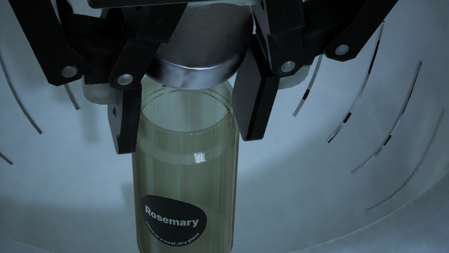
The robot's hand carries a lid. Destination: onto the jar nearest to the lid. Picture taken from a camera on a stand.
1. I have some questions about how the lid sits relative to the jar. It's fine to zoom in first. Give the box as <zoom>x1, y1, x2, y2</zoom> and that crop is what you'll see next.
<zoom>80, 0, 290, 210</zoom>
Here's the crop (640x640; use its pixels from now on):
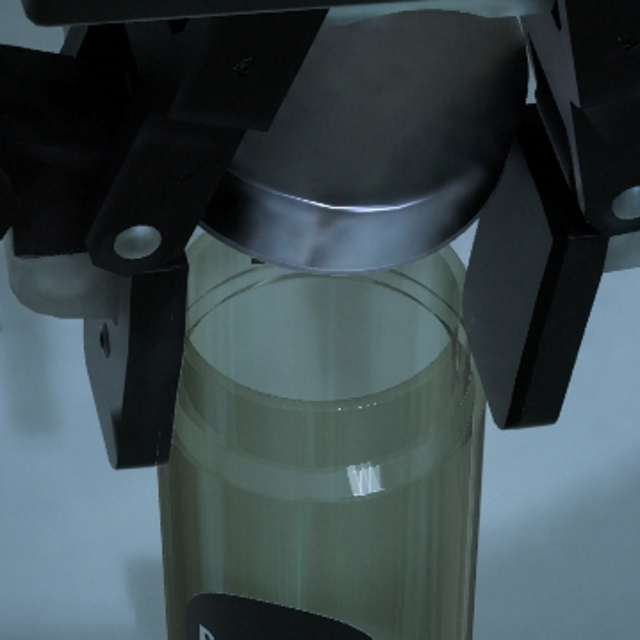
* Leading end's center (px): (322,114)
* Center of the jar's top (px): (319,297)
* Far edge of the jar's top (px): (320,192)
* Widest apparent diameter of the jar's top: 308 px
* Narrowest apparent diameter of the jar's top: 215 px
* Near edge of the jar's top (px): (319,410)
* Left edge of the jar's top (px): (163,297)
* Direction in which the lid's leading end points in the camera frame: [-0.18, 0.49, 0.85]
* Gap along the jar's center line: 30.5 mm
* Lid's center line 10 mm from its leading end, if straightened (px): (322,48)
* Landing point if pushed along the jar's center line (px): (322,300)
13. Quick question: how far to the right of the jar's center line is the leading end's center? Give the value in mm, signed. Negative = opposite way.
0.3
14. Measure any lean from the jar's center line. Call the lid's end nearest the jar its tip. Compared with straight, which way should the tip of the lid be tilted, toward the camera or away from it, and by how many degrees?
Toward the camera, 15°
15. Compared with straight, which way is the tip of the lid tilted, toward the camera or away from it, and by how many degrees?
Away from the camera, 15°
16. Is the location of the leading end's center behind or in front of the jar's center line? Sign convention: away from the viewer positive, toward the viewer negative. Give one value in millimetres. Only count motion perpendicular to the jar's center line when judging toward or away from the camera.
-0.5
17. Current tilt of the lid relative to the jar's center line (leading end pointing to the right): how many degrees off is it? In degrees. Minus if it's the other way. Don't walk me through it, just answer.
-8
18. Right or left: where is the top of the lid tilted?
right
